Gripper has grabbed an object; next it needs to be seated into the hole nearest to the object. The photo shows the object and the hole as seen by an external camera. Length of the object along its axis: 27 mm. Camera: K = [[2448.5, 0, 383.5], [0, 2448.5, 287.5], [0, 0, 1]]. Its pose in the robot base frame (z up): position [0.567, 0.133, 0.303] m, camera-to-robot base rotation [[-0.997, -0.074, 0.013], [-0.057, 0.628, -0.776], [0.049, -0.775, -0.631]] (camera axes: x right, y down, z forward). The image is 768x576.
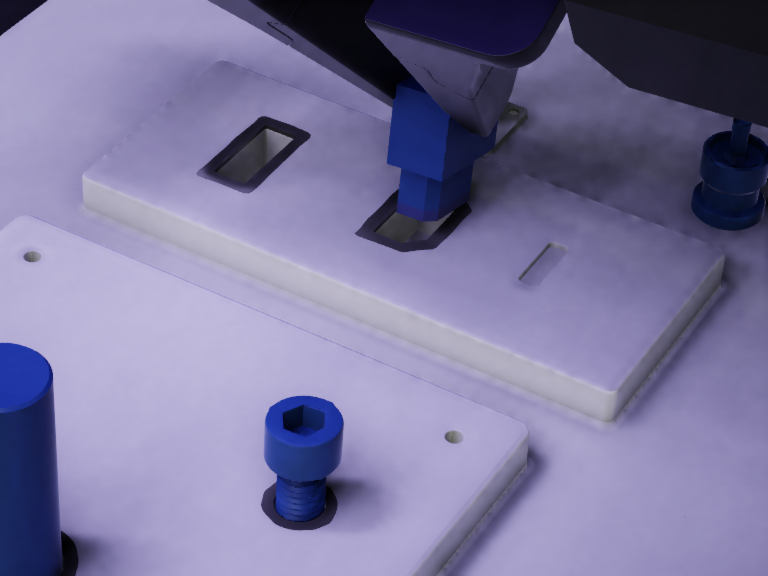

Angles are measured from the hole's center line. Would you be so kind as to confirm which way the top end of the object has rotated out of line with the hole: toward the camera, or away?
Away
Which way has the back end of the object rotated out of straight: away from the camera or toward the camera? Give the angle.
Away from the camera, 12°
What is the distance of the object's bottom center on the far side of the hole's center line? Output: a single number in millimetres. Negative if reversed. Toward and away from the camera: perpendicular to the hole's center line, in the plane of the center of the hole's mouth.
-0.1
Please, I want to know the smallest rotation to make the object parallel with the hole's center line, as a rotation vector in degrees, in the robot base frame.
[-12, 2, 0]
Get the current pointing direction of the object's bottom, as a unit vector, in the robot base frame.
[0.03, 0.21, -0.98]
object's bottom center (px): [435, 204]
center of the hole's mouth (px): [418, 215]
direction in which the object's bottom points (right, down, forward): [-0.09, 0.89, 0.45]
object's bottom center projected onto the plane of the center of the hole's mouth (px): [434, 216]
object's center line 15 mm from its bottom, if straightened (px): [440, 141]
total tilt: 13°
